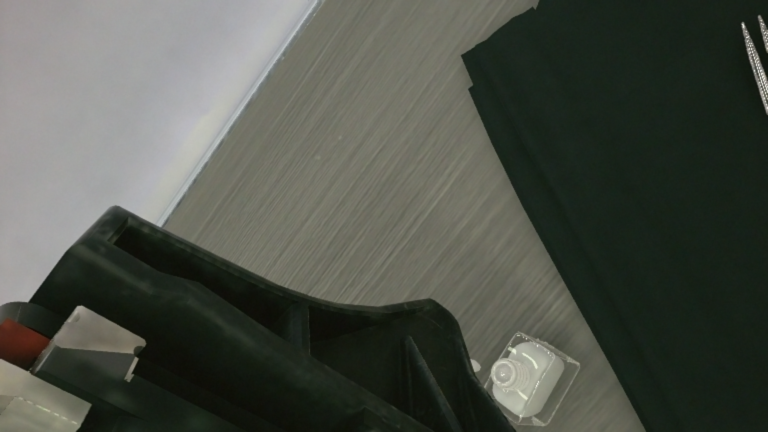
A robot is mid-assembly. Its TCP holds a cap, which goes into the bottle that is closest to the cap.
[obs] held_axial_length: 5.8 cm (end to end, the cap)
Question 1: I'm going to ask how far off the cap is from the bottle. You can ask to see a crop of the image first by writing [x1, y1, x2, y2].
[440, 330, 540, 430]
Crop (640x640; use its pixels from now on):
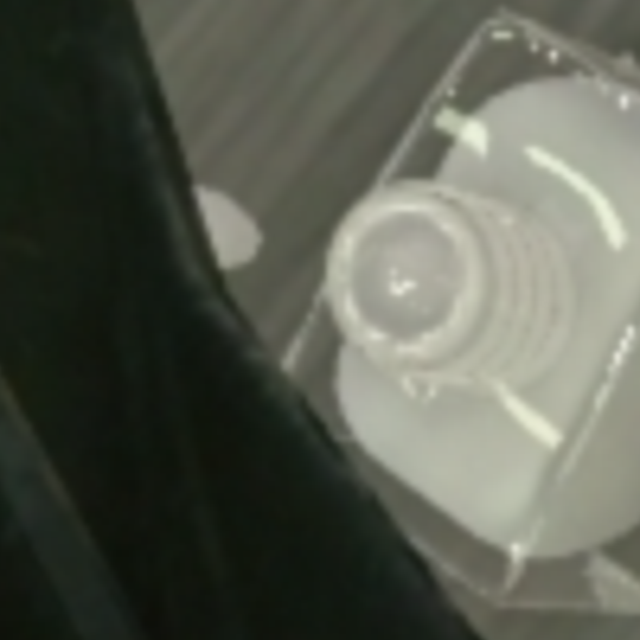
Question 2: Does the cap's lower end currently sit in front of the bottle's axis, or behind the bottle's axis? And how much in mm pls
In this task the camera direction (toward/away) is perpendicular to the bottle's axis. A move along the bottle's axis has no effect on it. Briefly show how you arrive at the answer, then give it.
Leading end at x=244, y=241, bottle at x=401, y=275
Gap along the axis ≈ 23.7 mm
Pushed straight in, it lands at x=432, y=287
Its miss has a component of 32.9 px toward the viewer
Scale that way ≈ 15.44 px/mm
Offset = 32.9 / 15.44 = 2.1 mm
Answer: 2.1 mm in front
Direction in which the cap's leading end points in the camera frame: [0.69, 0.33, 0.65]
